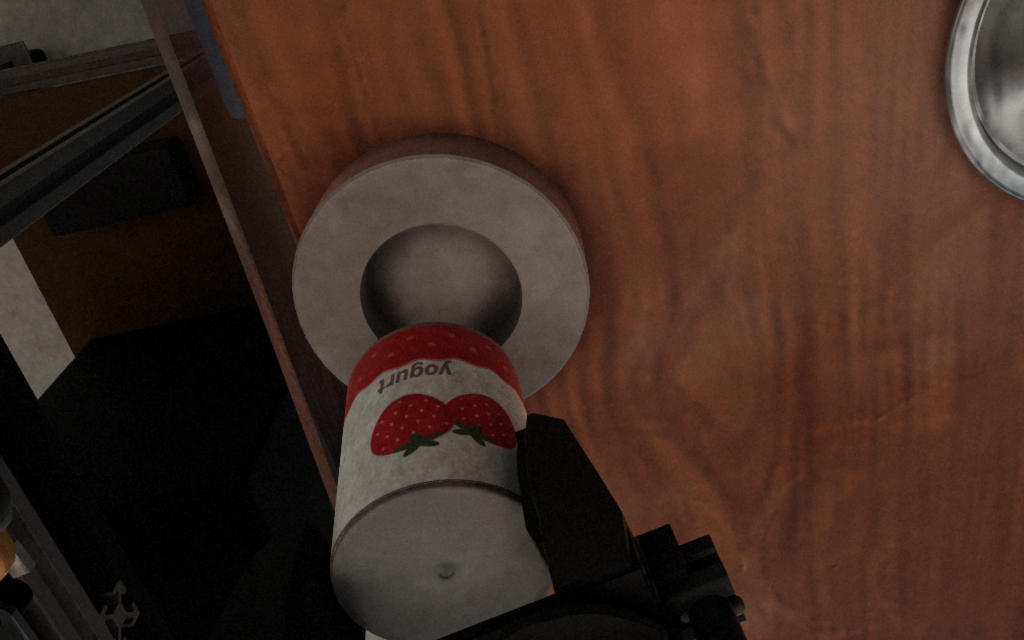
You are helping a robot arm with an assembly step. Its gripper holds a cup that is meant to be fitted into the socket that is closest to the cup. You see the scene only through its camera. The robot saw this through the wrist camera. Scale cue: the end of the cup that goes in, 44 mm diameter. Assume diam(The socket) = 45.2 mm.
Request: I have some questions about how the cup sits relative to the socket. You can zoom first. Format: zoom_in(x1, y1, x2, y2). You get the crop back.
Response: zoom_in(140, 100, 680, 640)
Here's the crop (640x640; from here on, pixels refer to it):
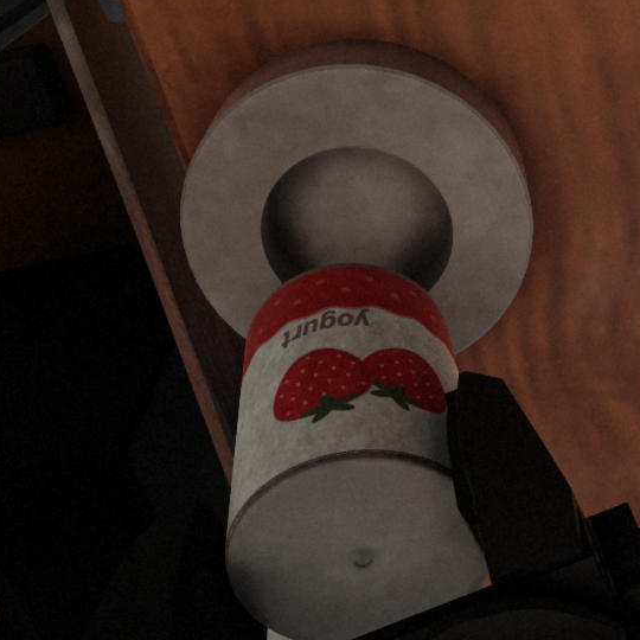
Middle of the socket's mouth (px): [357, 235]
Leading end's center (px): [348, 347]
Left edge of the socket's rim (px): [261, 221]
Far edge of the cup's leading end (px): [336, 425]
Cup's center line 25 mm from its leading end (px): [353, 422]
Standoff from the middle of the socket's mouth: 28.6 mm
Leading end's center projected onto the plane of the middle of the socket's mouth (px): [358, 281]

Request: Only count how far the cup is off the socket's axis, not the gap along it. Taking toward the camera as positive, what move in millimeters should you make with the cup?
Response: 12.2 mm

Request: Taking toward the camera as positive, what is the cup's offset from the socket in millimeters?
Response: -12.2 mm

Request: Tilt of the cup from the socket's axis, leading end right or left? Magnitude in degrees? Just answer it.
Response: 7 degrees left

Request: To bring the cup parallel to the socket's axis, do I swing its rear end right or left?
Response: Left
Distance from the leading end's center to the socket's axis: 12.4 mm
